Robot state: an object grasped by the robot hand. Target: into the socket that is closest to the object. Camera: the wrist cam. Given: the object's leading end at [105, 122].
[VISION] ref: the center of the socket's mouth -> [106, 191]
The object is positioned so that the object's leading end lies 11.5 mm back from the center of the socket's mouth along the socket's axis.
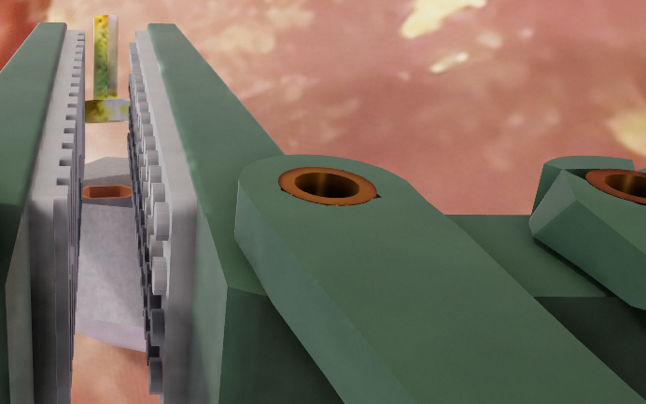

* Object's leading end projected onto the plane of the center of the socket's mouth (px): [108, 190]
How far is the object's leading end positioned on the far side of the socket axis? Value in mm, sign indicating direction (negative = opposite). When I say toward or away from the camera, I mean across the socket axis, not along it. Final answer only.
0.6
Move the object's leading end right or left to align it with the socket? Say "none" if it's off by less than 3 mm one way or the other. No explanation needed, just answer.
none
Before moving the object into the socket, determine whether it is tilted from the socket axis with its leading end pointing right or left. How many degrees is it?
0.1° right
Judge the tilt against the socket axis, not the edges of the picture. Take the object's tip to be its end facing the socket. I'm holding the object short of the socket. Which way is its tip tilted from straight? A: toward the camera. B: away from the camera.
A
